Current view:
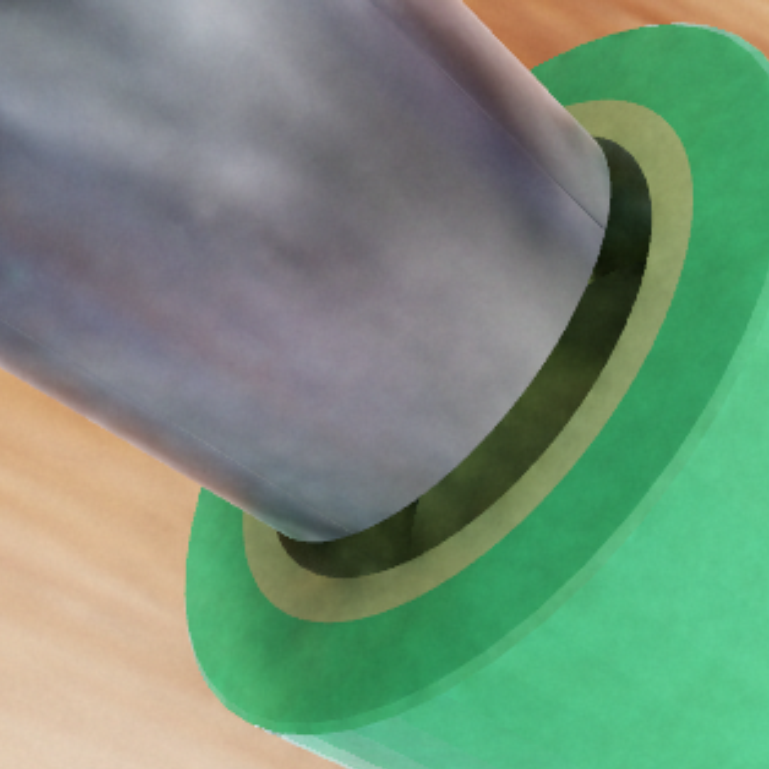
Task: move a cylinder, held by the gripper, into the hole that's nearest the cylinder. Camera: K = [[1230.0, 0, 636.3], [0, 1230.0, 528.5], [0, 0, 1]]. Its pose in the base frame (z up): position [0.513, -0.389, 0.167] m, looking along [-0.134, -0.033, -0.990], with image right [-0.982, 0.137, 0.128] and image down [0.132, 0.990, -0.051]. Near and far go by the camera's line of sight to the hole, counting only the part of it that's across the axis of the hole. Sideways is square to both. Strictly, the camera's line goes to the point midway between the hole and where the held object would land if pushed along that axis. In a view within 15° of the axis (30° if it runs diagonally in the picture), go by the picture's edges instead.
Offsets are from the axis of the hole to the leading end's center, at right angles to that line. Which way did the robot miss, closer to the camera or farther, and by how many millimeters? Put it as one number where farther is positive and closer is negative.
-2.7 mm
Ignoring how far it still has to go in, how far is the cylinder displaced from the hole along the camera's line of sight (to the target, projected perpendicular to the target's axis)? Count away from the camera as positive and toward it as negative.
-2.7 mm
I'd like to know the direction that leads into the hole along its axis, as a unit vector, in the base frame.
[-0.63, 0.53, -0.57]
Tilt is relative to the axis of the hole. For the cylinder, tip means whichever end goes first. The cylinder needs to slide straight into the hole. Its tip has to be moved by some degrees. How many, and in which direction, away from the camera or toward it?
1.7 degrees, away from the camera.
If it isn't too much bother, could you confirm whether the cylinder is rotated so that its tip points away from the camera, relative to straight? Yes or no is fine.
No
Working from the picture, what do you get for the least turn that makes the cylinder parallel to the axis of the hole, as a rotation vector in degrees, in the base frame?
[-1, -1, 0]
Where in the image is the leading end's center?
(420,323)
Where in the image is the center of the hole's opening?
(444,344)
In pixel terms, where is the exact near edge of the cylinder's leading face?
(517,400)
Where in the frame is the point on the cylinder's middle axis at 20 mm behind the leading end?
(226,170)
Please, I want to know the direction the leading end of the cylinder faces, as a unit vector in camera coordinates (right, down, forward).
[0.63, 0.48, 0.61]
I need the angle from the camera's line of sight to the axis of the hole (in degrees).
62.9
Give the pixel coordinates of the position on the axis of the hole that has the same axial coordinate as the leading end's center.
(408,316)
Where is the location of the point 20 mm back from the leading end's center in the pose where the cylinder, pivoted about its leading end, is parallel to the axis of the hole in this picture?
(228,170)
